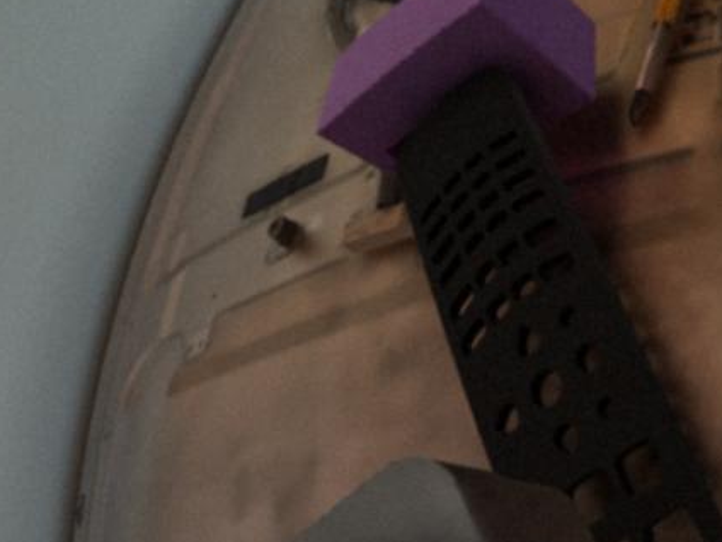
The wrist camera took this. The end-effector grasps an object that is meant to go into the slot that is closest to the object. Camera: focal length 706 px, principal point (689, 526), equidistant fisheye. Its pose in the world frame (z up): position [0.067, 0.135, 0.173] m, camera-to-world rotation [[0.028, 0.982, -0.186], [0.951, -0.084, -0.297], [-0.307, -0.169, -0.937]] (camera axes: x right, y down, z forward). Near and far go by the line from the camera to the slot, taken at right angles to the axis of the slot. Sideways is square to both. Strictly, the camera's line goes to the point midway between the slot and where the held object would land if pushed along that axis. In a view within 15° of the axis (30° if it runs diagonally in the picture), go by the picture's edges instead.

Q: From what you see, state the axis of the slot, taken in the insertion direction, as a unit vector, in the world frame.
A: [-1.00, -0.05, 0.00]
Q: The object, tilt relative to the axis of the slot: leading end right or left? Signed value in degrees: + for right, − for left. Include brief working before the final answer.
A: Leading end at (444, 107)
50 mm back along its center line: (482, 208)
If it were straight, that would be at (427, 225)
The difference has a component of 52.1 px right
At about 3.42 px/mm, that's 52.1 / 3.42 = 15.2 mm
Its tail end leans asin(15.2 / 50) = 18° that way, so its leading end points left
So: -18
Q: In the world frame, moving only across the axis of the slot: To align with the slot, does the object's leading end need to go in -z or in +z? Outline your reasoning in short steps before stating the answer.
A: Move right ≈ -0.8 mm, along [-0.04, 0.76, -0.65]
Move away from the camera ≈ 10.9 mm, along [0.03, -0.65, -0.76]
z: -0.8 × -0.65 + 10.9 × -0.76 = -7.8 mm
So: -z
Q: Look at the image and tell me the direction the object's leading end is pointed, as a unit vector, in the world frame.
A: [-0.93, -0.37, 0.09]
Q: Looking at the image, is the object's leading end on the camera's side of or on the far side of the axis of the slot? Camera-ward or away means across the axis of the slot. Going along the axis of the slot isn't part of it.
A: camera's side
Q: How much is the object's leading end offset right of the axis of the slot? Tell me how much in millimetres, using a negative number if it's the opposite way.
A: 0.8
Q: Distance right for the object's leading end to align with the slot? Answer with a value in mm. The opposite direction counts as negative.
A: -0.8
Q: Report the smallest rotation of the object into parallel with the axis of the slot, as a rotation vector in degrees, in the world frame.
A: [0, -6, -19]
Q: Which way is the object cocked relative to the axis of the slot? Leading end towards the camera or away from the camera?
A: away
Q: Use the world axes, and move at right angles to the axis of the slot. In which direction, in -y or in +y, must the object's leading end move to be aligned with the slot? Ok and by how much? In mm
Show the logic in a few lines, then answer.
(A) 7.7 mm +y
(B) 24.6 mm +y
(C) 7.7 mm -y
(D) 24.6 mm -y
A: Move right ≈ -0.8 mm, along [-0.04, 0.76, -0.65]
Move away from the camera ≈ 10.9 mm, along [0.03, -0.65, -0.76]
y: -0.8 × 0.76 + 10.9 × -0.65 = -7.7 mm
So: C
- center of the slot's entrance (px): (439, 121)
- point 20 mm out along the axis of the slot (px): (433, 164)
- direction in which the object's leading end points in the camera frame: [-0.40, -0.89, 0.19]
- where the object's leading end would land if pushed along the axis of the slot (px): (445, 100)
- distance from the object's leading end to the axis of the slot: 10.9 mm
